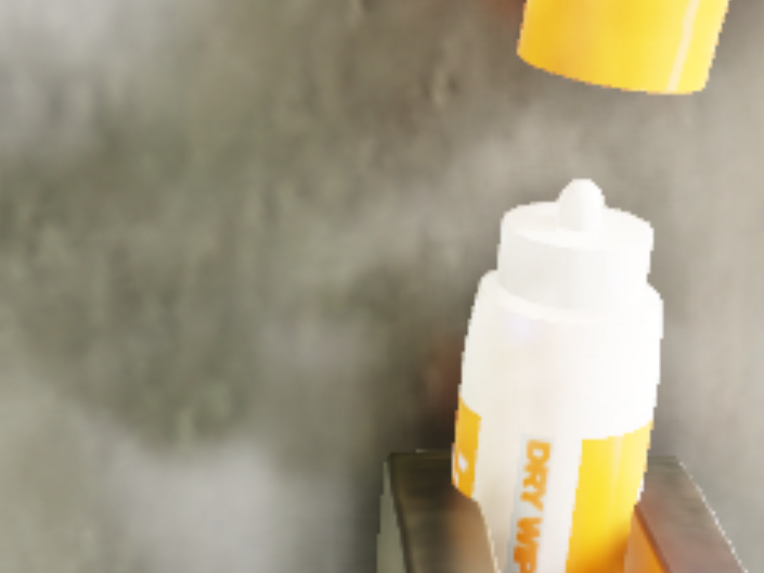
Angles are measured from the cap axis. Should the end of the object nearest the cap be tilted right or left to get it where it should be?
right
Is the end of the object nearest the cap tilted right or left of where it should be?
left
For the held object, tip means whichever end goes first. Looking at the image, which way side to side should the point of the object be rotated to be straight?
Right
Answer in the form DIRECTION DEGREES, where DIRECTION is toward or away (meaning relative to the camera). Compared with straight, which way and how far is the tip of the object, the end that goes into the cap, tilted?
toward 2
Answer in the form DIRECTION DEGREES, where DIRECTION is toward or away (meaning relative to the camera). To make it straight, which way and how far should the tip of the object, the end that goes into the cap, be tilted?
away 2
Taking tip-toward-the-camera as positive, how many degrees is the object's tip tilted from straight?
2 degrees
